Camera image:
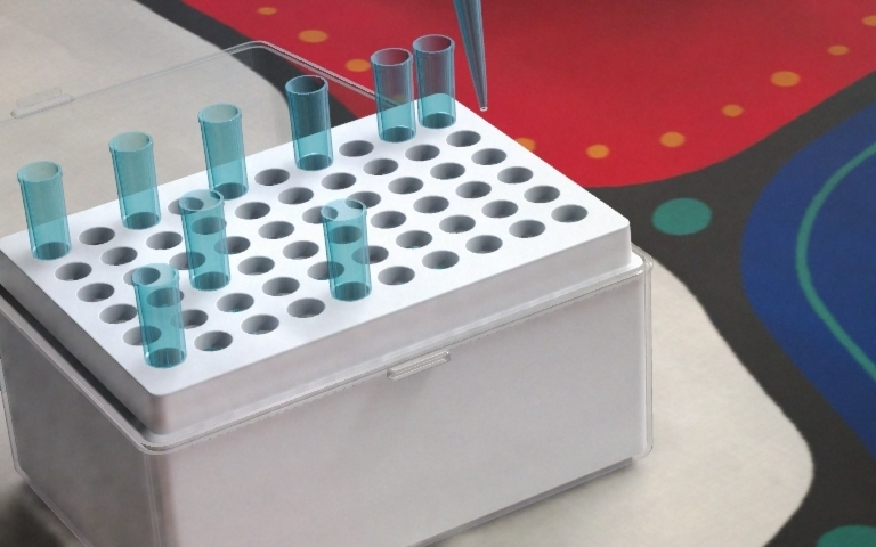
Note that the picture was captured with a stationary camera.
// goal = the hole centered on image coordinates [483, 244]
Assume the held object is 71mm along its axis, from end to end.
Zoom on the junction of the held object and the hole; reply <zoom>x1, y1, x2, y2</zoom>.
<zoom>280, 0, 720, 440</zoom>
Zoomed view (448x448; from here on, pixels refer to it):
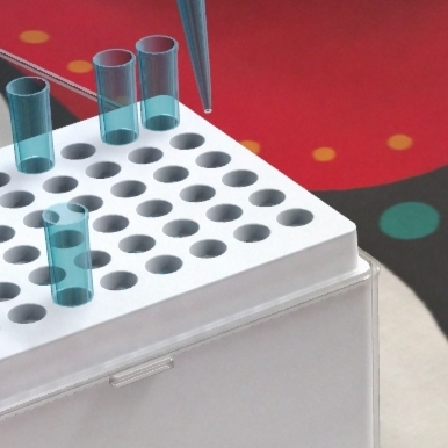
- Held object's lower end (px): [208, 110]
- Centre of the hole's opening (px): [207, 248]
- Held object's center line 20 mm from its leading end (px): [194, 23]
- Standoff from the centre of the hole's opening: 29.4 mm
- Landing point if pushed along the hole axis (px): [216, 239]
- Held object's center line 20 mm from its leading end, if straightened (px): [202, 20]
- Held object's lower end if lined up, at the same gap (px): [199, 119]
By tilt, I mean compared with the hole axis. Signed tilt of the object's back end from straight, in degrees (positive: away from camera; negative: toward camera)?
-3.1°
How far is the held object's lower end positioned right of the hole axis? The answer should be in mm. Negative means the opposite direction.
+1.9
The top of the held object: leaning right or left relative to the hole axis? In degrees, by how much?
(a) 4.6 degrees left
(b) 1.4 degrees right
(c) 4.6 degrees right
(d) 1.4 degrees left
a
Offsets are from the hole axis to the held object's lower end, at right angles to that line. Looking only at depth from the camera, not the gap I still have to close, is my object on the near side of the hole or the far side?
It's on the far side.
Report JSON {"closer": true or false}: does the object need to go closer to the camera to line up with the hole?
{"closer": true}
